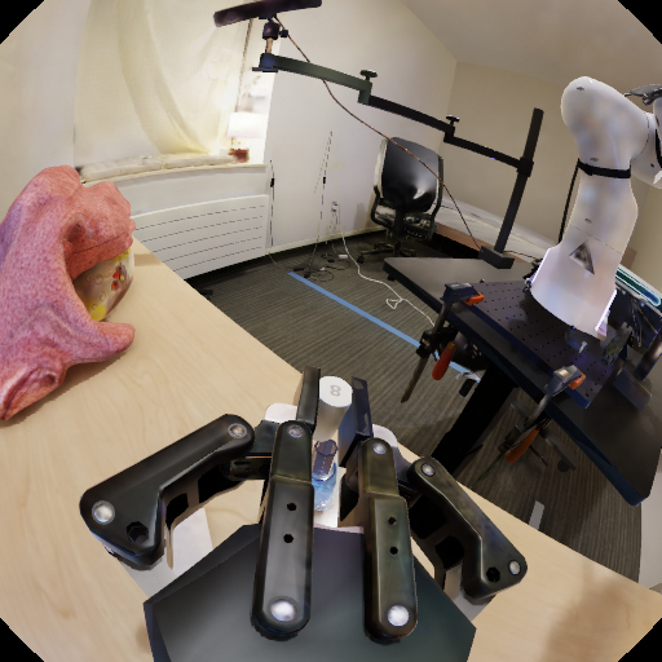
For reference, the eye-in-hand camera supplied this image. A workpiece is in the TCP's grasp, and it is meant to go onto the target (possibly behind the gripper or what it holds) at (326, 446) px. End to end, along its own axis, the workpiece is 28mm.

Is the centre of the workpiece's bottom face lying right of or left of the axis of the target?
Left

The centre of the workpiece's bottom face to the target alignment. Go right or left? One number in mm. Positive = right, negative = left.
7

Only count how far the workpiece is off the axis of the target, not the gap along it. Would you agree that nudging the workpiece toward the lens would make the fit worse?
Yes

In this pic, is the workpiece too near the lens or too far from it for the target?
Too near

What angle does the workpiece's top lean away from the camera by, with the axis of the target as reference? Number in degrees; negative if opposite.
-0.6

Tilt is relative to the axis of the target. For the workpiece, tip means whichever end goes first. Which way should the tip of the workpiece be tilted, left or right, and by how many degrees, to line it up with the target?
Right, 8.5 degrees

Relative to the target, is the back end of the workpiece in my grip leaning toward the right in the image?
Yes
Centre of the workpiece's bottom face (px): [318, 426]
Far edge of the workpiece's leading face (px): [321, 412]
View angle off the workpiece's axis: 37.2°
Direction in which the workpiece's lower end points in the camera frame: [-0.30, 0.76, 0.58]
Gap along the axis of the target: 25 mm
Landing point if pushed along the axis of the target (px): [312, 452]
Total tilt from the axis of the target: 8.6°
